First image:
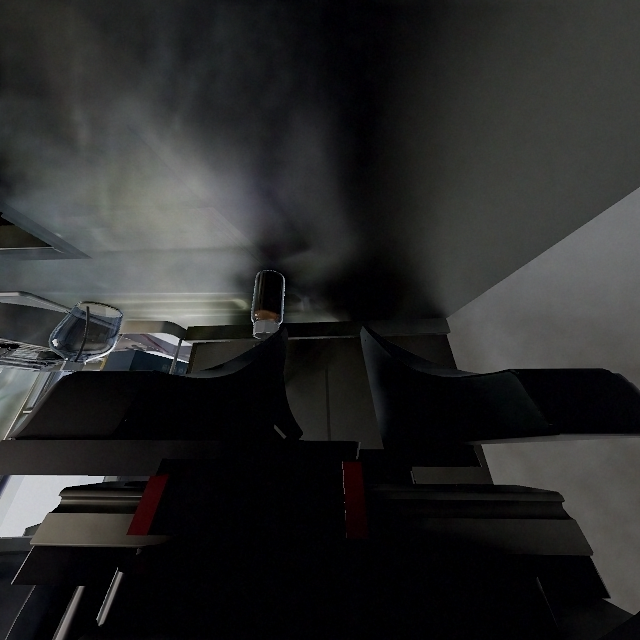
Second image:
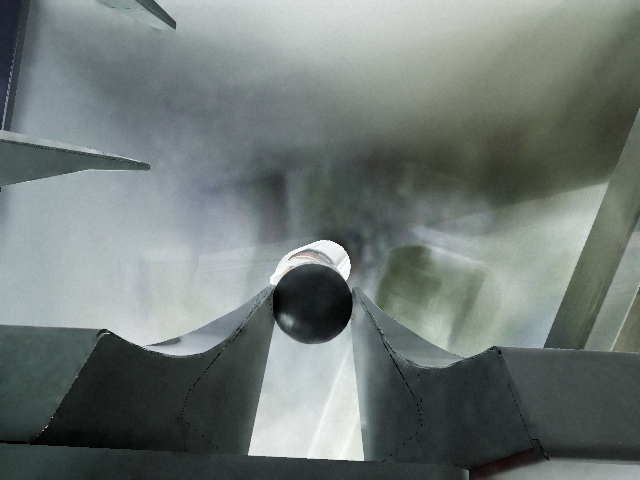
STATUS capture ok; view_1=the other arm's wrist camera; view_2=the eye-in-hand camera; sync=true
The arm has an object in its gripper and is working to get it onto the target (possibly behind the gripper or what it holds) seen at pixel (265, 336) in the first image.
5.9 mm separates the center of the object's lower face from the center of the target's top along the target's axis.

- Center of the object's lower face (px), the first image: (268, 342)
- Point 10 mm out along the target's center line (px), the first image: (264, 343)
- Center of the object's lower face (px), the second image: (313, 297)
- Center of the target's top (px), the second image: (296, 290)
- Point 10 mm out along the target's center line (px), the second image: (291, 294)
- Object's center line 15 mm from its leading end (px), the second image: (312, 302)
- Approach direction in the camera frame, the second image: [0.18, -0.07, 0.98]
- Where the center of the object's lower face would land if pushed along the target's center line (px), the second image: (315, 294)
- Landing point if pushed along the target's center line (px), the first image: (268, 338)

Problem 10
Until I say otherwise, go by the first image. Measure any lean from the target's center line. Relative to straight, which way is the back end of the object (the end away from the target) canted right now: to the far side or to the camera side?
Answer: Far side

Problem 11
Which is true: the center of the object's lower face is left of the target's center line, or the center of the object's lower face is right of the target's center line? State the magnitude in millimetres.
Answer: Right, 4.1 mm

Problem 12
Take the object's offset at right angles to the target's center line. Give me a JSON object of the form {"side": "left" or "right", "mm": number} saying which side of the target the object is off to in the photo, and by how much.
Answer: {"side": "right", "mm": 4.1}

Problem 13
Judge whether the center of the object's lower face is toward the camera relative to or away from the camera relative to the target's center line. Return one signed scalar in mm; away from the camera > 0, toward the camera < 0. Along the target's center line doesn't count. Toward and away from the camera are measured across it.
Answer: 9.7
